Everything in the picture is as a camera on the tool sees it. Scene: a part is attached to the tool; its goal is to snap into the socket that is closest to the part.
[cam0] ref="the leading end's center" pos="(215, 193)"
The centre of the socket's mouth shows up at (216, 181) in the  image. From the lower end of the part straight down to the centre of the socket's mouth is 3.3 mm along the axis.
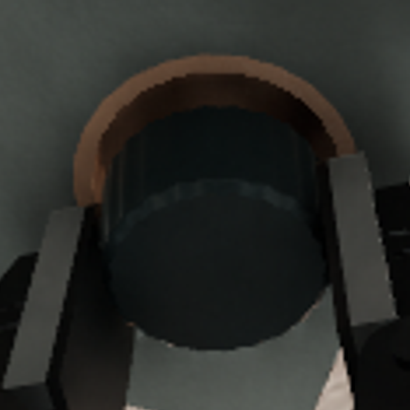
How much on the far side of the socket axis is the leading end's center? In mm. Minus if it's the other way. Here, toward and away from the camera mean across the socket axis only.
0
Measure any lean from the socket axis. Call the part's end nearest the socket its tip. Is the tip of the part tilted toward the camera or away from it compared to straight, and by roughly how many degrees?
Toward the camera, 8°
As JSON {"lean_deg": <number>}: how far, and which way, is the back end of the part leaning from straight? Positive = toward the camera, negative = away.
{"lean_deg": -8}
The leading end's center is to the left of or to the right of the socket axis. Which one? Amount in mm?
0 mm
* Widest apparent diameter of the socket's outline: 249 px
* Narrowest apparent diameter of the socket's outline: 212 px
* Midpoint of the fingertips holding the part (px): (223, 265)
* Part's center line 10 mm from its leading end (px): (217, 246)
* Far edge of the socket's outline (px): (212, 284)
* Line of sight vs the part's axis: 43°
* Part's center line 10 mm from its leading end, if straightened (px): (213, 237)
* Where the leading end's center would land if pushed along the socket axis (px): (215, 179)
